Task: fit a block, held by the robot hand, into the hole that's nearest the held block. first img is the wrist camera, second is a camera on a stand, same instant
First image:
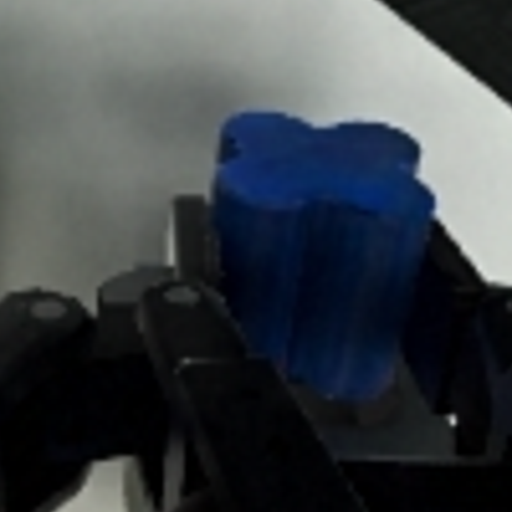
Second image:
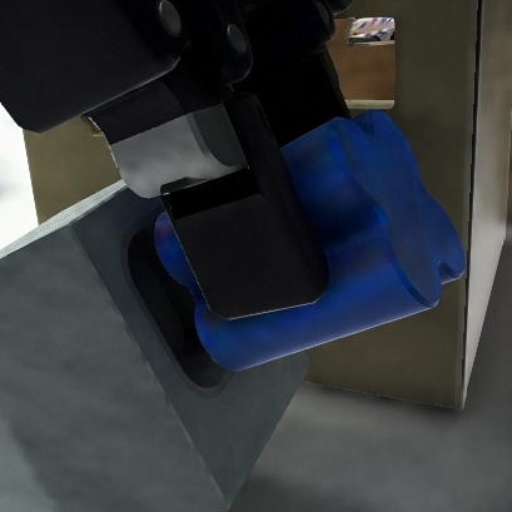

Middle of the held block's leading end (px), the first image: (291, 335)
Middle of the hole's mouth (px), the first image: (287, 361)
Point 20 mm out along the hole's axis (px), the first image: (300, 277)
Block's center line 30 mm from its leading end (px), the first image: (312, 205)
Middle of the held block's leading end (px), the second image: (221, 278)
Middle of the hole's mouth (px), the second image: (196, 289)
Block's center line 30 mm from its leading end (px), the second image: (353, 221)
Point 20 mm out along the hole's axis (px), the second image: (277, 259)
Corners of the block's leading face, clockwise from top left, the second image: (138, 221), (222, 191), (292, 328), (219, 385)
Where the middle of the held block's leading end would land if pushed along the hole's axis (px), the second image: (195, 287)
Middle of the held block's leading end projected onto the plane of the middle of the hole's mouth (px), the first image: (287, 362)
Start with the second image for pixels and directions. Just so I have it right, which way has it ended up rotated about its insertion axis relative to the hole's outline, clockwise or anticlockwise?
Clockwise
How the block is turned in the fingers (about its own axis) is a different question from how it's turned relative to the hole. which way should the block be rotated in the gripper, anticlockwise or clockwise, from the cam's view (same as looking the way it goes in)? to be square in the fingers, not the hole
anticlockwise
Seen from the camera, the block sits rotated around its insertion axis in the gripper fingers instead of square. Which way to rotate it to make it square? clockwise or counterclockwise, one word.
counterclockwise
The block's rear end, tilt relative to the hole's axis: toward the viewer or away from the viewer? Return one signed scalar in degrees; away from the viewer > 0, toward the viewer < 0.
-1
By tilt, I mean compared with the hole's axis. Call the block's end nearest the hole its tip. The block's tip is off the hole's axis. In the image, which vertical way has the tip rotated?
Down
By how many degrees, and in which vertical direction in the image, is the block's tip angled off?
3° down
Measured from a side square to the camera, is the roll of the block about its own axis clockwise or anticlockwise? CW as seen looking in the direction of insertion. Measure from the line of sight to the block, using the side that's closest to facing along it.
Anticlockwise
